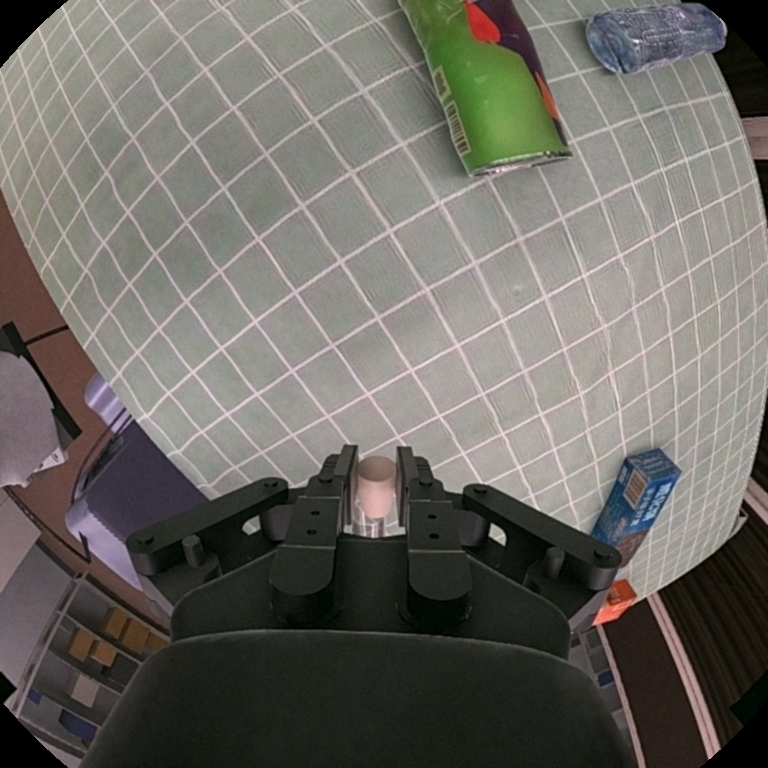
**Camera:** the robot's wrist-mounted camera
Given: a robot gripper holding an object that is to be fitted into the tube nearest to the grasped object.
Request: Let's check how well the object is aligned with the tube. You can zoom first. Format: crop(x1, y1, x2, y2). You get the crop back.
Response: crop(330, 450, 430, 550)
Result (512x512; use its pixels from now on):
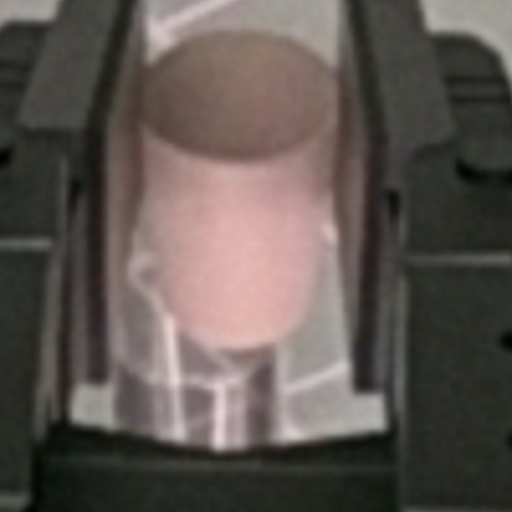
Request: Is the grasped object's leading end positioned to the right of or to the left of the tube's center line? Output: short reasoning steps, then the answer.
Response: Leading end at (236, 294), tube at (194, 310)
Gap along the axis ≈ 4.5 mm
Pushed straight in, it lands at (236, 322)
Its miss has a component of 41.7 px to the right
Scale that way ≈ 9.77 px/mm
Offset = 41.7 / 9.77 = 4.3 mm
Final answer: right
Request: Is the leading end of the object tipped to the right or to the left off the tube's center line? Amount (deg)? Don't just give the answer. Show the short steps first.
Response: Leading end at (236, 294)
20 mm back along its center line: (238, 153)
If it were straight, that would be at (235, 153)
The difference has a component of 3.2 px to the right
At about 10.75 px/mm, that's 3.2 / 10.75 = 0.3 mm
Its tail end leans asin(0.3 / 20) = 1° that way, so its leading end points to the left
Final answer: 1 degree left
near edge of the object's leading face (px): (238, 352)
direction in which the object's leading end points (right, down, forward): [-0.03, 0.88, 0.47]
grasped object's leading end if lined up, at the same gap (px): (193, 281)
